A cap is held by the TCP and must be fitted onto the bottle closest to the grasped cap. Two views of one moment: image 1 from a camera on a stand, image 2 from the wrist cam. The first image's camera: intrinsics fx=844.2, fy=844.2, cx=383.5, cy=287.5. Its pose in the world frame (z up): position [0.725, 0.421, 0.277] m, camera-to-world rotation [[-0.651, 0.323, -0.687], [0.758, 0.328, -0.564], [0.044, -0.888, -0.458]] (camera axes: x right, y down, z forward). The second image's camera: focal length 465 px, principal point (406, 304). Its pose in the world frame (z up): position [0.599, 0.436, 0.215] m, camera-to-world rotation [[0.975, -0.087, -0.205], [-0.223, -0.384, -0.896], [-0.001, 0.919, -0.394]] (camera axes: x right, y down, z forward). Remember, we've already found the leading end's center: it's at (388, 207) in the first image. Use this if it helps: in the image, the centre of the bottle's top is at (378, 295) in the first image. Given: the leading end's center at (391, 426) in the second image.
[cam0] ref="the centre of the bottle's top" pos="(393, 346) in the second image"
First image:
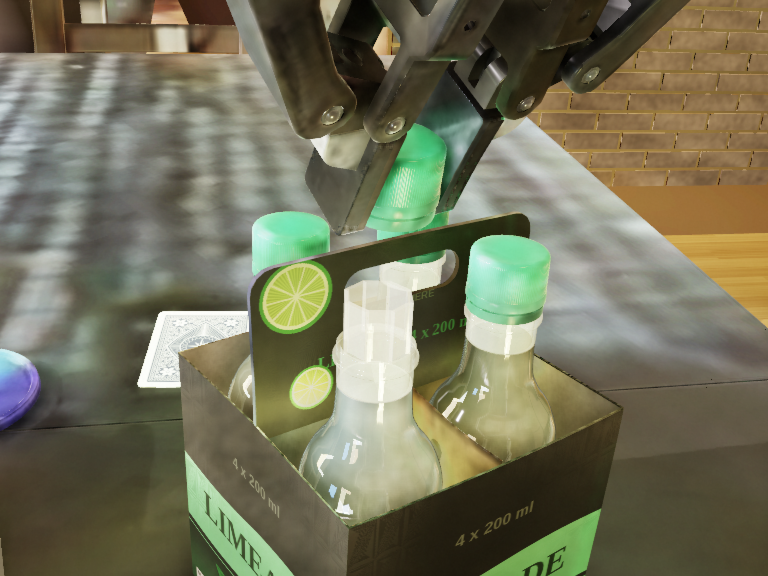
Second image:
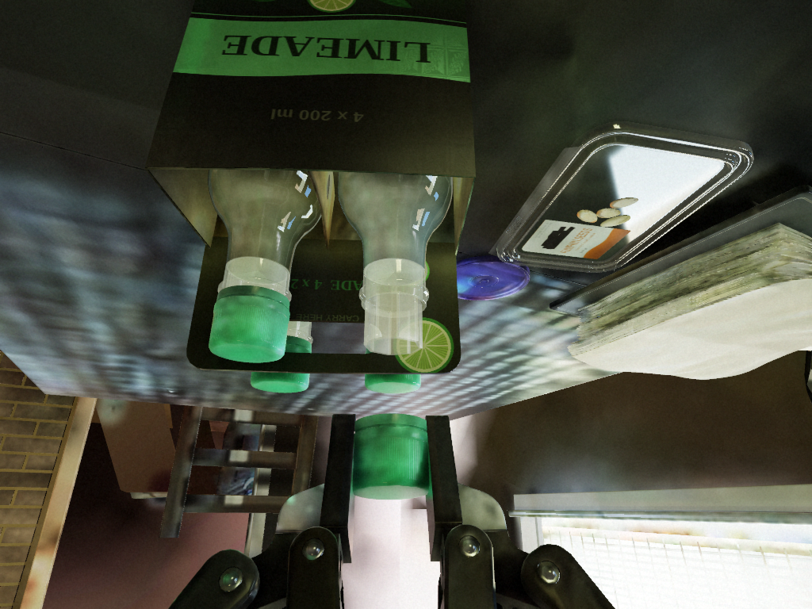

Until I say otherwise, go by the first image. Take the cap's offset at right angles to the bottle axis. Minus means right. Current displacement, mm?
-1.6 mm
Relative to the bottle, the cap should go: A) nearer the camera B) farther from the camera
B
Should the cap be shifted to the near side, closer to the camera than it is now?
No
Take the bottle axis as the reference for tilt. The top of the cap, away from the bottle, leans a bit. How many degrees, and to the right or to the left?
4.9° to the right
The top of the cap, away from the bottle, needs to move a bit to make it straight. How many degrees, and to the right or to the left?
4.9° to the left
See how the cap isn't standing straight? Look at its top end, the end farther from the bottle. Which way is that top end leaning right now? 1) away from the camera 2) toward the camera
2
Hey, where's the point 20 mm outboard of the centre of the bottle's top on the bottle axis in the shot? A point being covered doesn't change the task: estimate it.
(381, 232)
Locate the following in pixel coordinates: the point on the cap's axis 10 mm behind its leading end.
(393, 175)
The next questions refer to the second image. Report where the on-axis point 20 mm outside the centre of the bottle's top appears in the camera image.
(392, 403)
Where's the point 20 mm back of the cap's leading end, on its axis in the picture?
(390, 490)
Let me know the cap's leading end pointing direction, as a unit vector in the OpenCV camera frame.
[-0.01, -0.84, 0.54]
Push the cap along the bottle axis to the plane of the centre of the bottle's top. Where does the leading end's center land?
(392, 344)
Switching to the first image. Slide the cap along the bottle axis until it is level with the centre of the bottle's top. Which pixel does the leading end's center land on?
(384, 298)
